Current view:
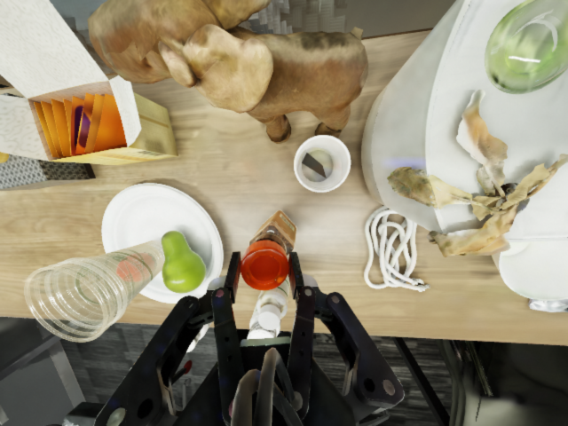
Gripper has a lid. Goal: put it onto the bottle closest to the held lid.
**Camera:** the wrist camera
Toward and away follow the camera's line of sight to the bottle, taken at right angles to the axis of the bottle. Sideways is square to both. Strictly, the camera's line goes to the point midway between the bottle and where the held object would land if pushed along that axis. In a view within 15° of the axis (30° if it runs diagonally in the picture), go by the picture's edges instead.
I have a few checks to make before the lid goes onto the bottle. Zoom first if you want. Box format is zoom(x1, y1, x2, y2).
zoom(220, 220, 320, 320)
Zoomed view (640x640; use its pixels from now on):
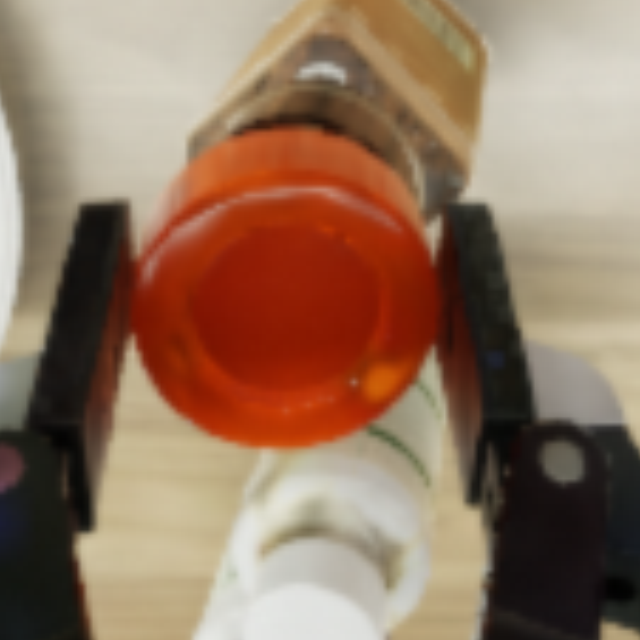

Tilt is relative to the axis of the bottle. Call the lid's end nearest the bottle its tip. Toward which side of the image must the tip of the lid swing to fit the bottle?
Right

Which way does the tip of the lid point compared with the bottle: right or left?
Left

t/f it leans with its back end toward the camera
true

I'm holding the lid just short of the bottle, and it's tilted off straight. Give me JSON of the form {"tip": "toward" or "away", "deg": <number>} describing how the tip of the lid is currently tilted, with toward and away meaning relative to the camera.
{"tip": "away", "deg": 6}

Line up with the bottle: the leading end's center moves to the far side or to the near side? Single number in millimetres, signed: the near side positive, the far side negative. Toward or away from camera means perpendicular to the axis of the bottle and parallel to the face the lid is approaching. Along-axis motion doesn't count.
1
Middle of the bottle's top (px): (301, 220)
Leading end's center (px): (286, 264)
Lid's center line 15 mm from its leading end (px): (288, 315)
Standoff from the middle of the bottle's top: 13 mm
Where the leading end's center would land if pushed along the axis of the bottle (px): (302, 225)
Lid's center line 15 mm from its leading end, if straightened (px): (263, 317)
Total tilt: 13°
